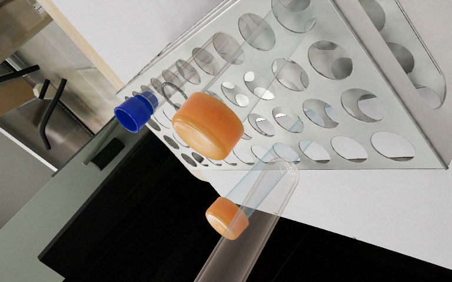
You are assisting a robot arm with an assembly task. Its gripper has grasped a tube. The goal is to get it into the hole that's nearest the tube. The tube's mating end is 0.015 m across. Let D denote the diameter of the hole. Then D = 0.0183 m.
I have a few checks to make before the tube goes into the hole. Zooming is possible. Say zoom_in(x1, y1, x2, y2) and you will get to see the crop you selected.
zoom_in(200, 40, 440, 280)
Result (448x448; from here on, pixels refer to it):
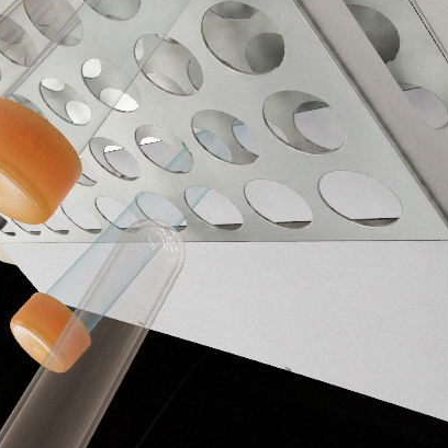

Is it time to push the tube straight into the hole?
No. Tilt the tube's back end 3° left and 8° to the far side, pivoting on its leading end. Then guide it straight in.
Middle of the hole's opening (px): (225, 138)
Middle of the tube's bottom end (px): (164, 228)
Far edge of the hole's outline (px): (213, 155)
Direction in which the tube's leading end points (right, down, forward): [0.50, -0.69, 0.52]
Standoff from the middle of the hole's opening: 29.9 mm
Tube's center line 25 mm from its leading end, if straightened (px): (105, 316)
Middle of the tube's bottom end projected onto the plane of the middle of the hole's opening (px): (226, 137)
